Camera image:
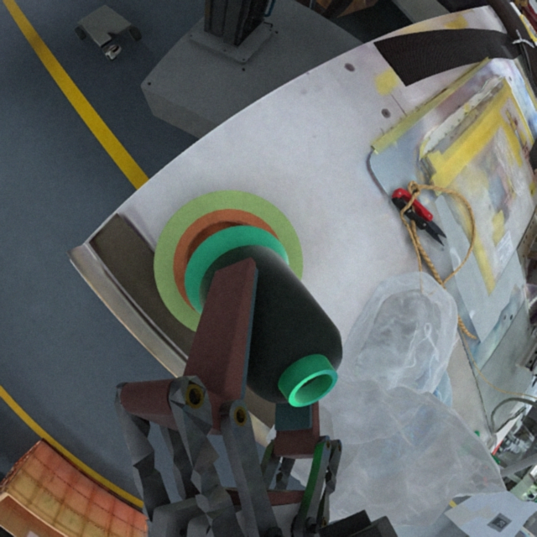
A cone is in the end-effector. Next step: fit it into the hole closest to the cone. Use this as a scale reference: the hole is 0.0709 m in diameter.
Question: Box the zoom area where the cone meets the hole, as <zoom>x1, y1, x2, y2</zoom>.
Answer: <zoom>100, 170, 360, 430</zoom>
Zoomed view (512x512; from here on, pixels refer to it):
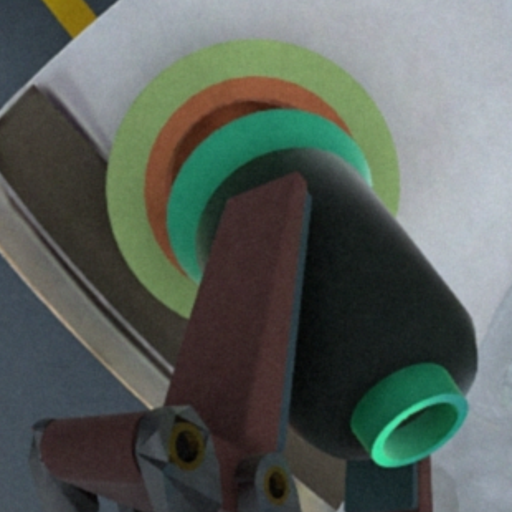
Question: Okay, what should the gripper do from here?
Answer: Tilt the cone's tail end 11 deg left and 21 deg up in the image, pivoting on its leading end. Shift the cone 3.0 mm left and 3.0 mm up in the image. Then guide it straight in.
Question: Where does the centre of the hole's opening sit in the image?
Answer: (255, 191)
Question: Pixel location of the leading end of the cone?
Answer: (272, 211)
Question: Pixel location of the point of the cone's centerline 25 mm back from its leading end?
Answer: (297, 254)
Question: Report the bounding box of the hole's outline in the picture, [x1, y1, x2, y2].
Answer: [165, 98, 344, 280]
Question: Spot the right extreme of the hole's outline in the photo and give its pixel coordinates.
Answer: (346, 188)
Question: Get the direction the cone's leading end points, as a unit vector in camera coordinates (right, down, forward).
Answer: [-0.38, -0.46, 0.80]
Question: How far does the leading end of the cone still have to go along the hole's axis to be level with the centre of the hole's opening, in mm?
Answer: Hard to tell from nearly end-on: roughly 28 to 49 mm. A side view would settle it.
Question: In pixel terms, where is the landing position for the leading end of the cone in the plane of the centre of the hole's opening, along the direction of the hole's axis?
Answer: (263, 198)
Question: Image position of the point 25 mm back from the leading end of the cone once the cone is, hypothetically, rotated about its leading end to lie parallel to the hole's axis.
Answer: (281, 226)
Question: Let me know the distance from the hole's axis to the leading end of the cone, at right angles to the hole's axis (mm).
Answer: 4.3
